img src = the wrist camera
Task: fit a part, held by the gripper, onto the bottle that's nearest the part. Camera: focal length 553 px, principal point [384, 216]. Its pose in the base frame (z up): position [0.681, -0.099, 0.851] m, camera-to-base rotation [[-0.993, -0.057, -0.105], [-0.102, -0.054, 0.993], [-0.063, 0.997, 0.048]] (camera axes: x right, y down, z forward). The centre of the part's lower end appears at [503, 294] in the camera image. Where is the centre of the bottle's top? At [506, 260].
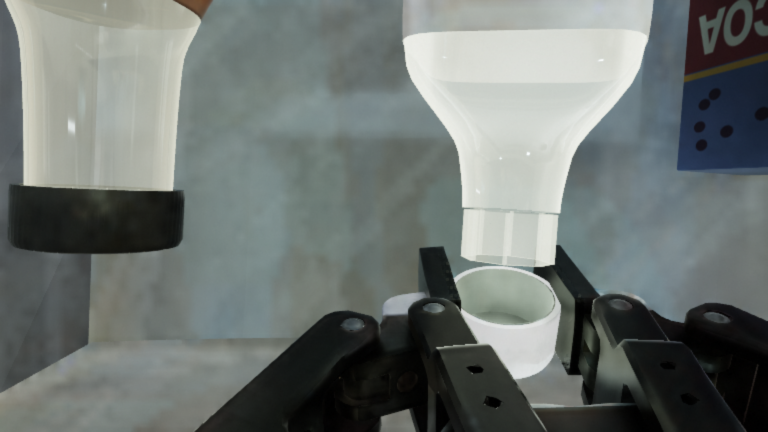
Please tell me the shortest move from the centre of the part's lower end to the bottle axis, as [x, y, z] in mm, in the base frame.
[-1.1, 2.7, 0.0]
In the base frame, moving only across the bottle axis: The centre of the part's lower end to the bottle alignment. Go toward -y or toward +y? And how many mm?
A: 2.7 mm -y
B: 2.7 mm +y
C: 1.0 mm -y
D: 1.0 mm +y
B
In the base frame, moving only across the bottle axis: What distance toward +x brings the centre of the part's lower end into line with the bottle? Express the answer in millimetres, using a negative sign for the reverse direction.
-1.1
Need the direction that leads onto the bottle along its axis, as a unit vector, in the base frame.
[0.00, 0.00, -1.00]
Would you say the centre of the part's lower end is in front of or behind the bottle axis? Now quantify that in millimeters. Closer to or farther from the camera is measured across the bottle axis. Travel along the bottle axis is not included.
Hard to tell from this view: probably between 12.0 mm in front and 1.0 mm in front. A closer look or another angle would help.
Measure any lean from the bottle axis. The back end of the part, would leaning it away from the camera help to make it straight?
No
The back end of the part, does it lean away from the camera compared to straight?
Yes
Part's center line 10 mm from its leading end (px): [500, 324]
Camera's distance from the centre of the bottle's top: 15.6 cm
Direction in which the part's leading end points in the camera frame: [-0.01, -0.90, -0.43]
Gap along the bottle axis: 9.1 mm
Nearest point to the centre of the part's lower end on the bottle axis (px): [504, 292]
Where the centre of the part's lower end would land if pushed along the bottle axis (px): [505, 261]
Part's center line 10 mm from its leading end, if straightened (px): [500, 331]
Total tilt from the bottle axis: 23 degrees
